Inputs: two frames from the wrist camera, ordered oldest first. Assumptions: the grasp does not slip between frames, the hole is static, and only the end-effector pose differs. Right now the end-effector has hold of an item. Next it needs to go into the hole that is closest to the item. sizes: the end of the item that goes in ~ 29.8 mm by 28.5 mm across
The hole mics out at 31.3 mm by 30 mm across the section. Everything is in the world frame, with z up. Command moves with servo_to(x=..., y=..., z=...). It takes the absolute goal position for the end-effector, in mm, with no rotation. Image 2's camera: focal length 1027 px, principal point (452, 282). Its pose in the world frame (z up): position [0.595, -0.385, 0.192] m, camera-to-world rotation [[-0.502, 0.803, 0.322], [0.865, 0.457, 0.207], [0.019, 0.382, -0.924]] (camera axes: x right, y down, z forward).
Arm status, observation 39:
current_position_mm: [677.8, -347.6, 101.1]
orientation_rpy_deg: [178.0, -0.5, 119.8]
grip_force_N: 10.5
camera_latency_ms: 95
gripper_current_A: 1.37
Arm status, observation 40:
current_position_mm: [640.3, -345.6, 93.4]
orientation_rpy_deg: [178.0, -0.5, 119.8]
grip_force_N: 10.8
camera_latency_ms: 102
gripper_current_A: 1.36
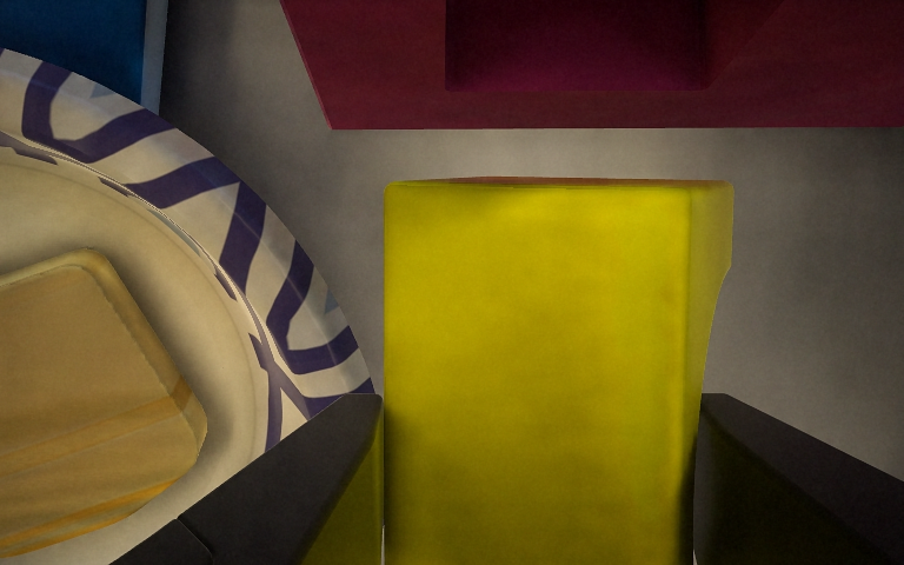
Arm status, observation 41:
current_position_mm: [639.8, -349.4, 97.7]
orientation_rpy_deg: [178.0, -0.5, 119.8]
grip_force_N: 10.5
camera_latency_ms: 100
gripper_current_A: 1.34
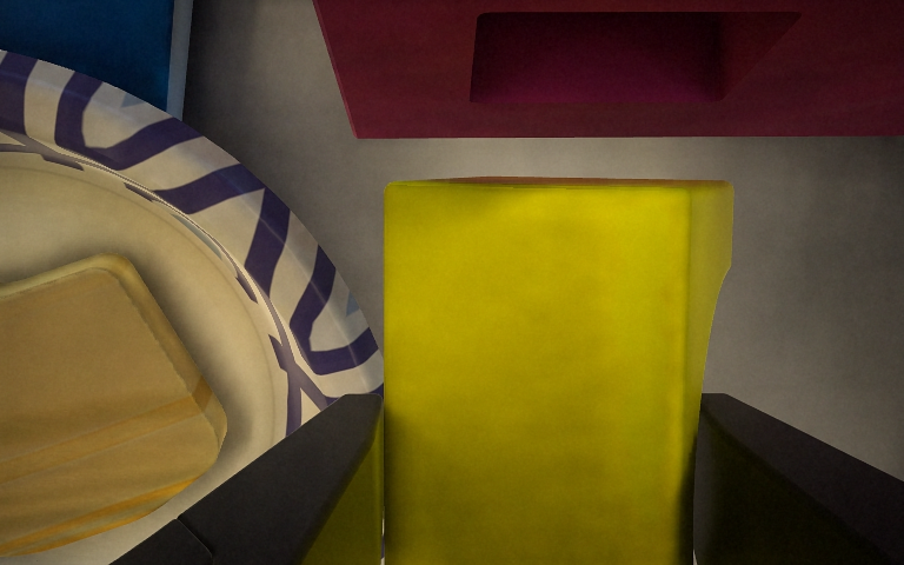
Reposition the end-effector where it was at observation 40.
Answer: servo_to(x=640.3, y=-345.6, z=93.4)
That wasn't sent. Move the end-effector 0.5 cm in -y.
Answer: servo_to(x=639.8, y=-354.4, z=97.7)
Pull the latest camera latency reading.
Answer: 100 ms
